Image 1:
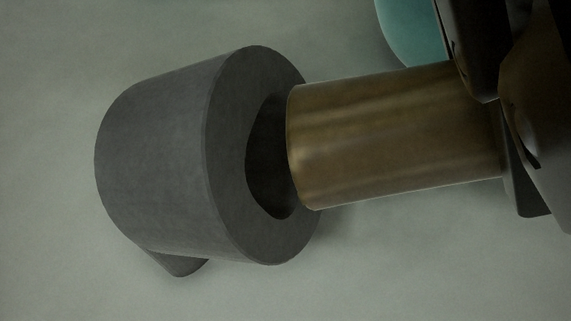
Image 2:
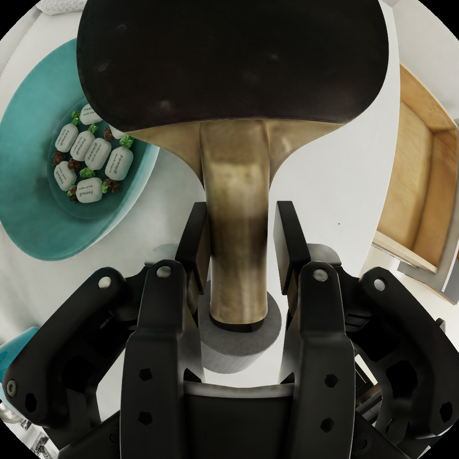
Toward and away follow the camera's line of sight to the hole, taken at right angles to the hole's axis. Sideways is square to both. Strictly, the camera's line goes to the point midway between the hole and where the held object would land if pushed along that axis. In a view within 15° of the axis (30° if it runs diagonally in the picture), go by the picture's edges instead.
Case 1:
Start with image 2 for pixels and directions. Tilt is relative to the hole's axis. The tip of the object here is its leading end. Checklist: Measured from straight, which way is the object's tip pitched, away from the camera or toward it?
The tip is pitched 5° toward the camera.

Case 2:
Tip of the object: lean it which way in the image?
Left

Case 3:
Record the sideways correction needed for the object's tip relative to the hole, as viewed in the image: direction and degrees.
Left, 17°

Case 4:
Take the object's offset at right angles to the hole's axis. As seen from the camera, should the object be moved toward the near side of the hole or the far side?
far
